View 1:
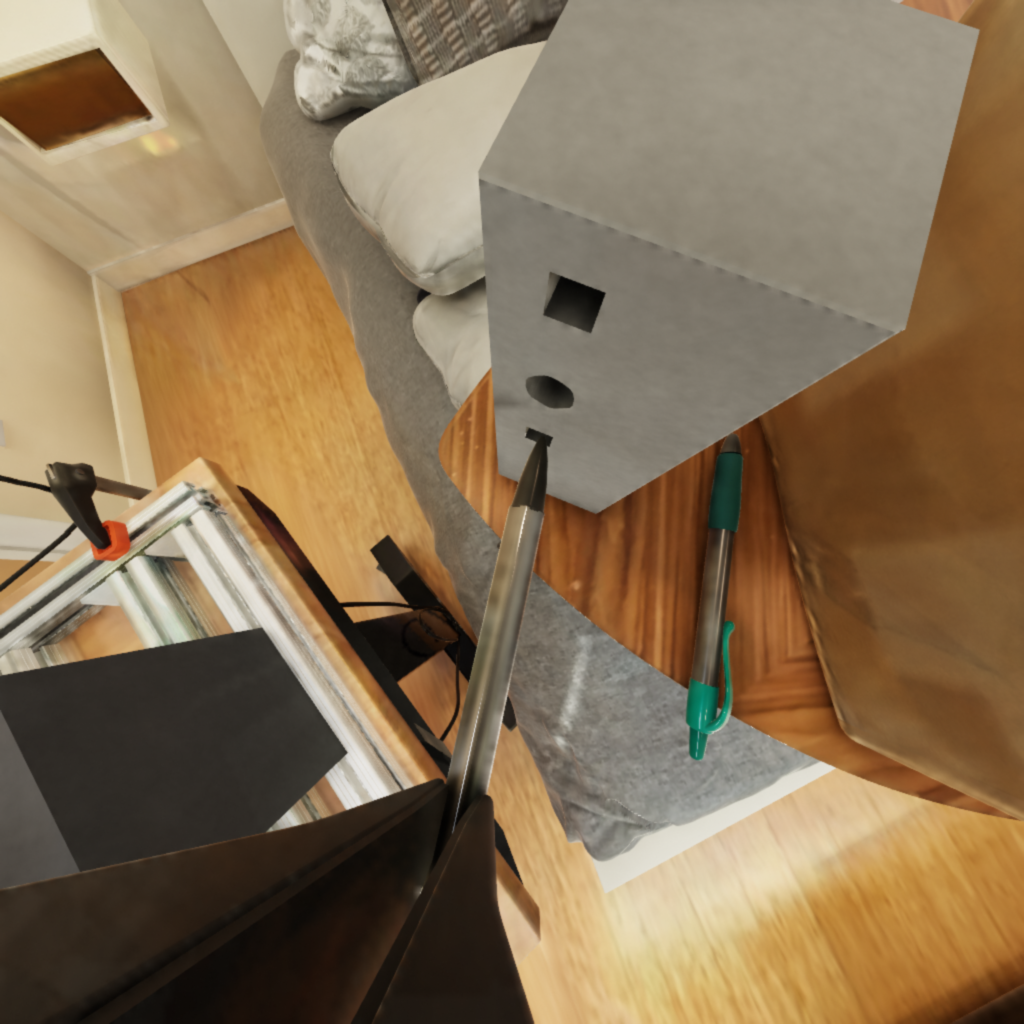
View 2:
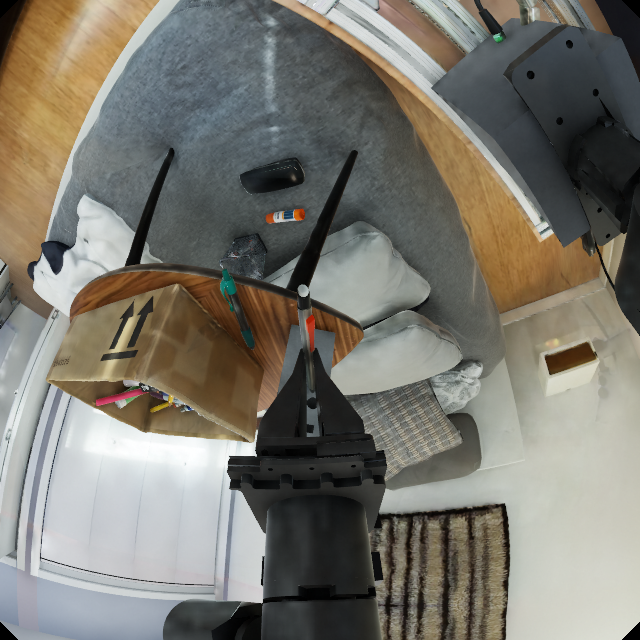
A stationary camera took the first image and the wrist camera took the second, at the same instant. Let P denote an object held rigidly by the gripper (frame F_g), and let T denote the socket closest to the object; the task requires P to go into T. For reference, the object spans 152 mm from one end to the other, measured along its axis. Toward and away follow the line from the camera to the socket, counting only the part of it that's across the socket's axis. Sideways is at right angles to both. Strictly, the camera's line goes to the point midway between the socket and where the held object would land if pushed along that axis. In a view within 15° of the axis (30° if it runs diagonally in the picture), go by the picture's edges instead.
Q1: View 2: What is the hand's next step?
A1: Tilt the object's tail end 9 degrees to the right and 5 degrees further from the camera, pivoting on its leading end. Move the object 3.9 mm to the right and 7.6 mm nearer to the camera. Then push it straight in.
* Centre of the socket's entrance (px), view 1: [549, 393]
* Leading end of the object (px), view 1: [542, 437]
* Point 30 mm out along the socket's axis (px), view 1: [496, 517]
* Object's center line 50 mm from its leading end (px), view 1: [495, 652]
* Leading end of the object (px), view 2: [312, 392]
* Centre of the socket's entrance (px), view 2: [312, 403]
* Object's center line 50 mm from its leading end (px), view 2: [310, 371]
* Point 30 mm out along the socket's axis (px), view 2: [317, 391]
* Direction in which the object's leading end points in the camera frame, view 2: [0.01, 0.56, 0.83]
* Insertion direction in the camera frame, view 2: [-0.16, 0.57, 0.80]
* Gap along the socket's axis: 6.7 mm
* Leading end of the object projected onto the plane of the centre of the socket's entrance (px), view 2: [311, 395]
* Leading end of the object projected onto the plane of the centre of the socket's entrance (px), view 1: [553, 413]
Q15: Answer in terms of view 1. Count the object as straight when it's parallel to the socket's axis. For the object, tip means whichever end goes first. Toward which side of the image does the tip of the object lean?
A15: Left
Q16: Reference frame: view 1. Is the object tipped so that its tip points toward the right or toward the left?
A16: Its tip points toward the left.
